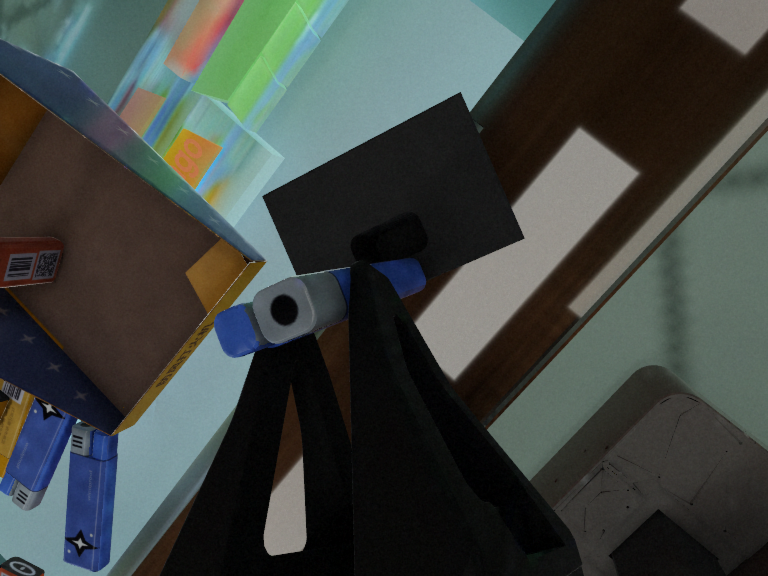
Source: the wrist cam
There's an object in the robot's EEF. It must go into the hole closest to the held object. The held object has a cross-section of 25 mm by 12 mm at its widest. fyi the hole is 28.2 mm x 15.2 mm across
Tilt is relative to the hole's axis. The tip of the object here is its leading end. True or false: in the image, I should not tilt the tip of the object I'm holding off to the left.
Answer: False
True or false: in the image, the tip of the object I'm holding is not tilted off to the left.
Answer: True
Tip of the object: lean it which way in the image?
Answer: Left
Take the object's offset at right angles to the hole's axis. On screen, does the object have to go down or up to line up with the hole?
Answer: Up
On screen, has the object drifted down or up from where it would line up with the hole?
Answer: Down
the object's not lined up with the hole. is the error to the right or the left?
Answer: to the right
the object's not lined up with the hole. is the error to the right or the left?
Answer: to the right
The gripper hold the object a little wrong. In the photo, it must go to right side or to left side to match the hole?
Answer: Left side
